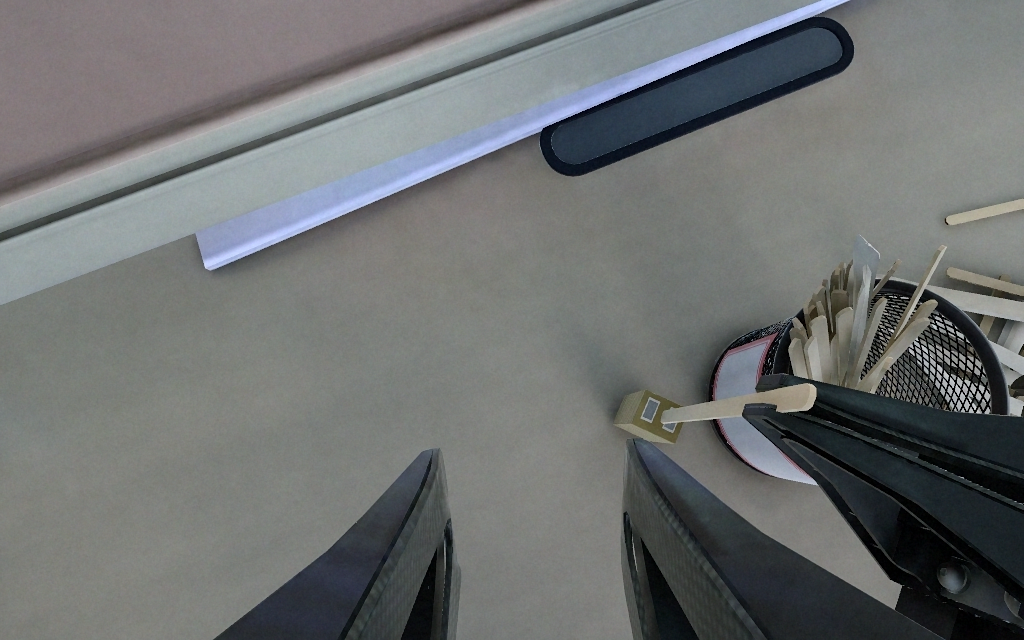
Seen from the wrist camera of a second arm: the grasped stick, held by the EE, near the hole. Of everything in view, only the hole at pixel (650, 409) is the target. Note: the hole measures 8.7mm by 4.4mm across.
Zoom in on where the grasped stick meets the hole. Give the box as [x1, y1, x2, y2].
[610, 360, 710, 460]
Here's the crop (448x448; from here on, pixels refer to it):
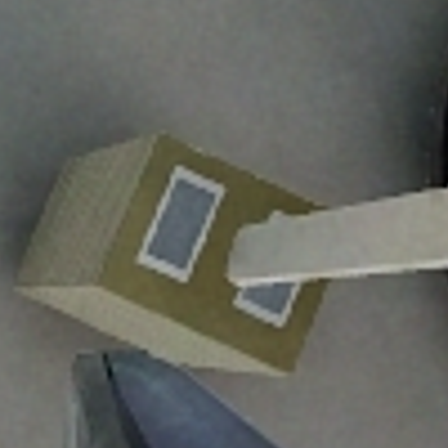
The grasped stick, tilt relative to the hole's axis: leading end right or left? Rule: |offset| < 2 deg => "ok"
ok
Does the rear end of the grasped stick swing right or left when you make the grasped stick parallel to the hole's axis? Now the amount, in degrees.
right, 1 deg
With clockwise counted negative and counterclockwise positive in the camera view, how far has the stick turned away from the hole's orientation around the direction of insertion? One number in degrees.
+8°
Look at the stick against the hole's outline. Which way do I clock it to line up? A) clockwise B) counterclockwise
A
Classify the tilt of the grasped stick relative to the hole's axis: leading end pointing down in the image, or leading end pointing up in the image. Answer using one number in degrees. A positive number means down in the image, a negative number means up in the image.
1
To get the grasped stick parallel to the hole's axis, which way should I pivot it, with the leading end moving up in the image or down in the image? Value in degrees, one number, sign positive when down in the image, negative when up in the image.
-1
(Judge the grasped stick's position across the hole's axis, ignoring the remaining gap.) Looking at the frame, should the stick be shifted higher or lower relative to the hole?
Higher
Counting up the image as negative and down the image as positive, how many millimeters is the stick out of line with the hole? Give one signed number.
+3.4 mm
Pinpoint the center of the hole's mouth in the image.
(181, 223)
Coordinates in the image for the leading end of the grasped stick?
(236, 256)
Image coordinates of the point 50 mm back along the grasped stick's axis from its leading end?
(374, 237)
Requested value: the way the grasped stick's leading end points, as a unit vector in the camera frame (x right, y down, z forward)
[0.04, 0.20, 0.98]
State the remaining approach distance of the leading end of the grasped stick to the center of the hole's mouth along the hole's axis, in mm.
Hard to tell when looking along the axis: roughly 0 to 23 mm. A look from the side would settle it.
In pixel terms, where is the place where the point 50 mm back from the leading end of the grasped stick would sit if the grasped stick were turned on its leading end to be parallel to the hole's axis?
(386, 247)
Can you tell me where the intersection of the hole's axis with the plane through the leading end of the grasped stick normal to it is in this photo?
(186, 223)
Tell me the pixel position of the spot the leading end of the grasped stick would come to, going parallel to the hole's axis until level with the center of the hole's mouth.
(231, 257)
